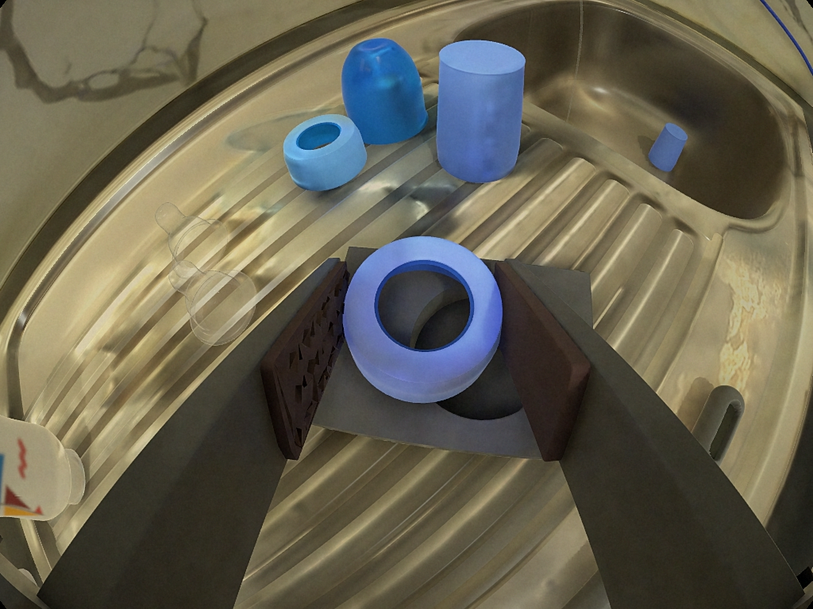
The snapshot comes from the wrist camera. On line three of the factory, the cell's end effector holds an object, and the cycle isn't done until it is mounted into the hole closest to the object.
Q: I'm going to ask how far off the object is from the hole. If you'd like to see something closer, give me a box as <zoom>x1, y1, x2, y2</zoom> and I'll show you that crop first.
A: <zoom>250, 120, 620, 490</zoom>
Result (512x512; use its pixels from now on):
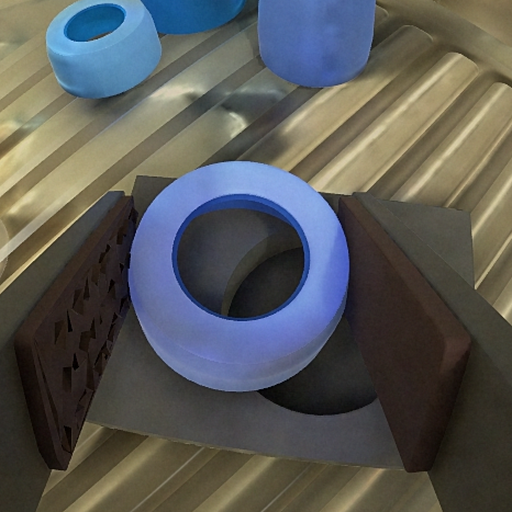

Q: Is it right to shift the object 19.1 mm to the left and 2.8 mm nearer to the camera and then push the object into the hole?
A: No. That move goes the wrong way. Swing the object's top 6° to the left, pivoting on its lower end. Move the object 19.1 mm to the right and 2.8 mm nearer to the camera. Then push it straight in.

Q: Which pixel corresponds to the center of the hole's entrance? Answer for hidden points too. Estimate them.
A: (323, 313)

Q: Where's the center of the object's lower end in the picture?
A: (237, 290)

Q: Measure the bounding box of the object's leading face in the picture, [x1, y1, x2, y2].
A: [136, 201, 337, 391]

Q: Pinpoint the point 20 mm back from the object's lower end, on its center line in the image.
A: (240, 255)

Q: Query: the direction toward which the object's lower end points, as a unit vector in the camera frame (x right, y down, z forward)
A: [0.01, 0.38, 0.93]

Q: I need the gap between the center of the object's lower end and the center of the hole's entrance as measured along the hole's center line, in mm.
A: 3.3 mm

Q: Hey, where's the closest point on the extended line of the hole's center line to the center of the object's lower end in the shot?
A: (324, 308)

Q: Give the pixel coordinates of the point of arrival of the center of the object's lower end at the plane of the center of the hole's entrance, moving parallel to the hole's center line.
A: (238, 295)
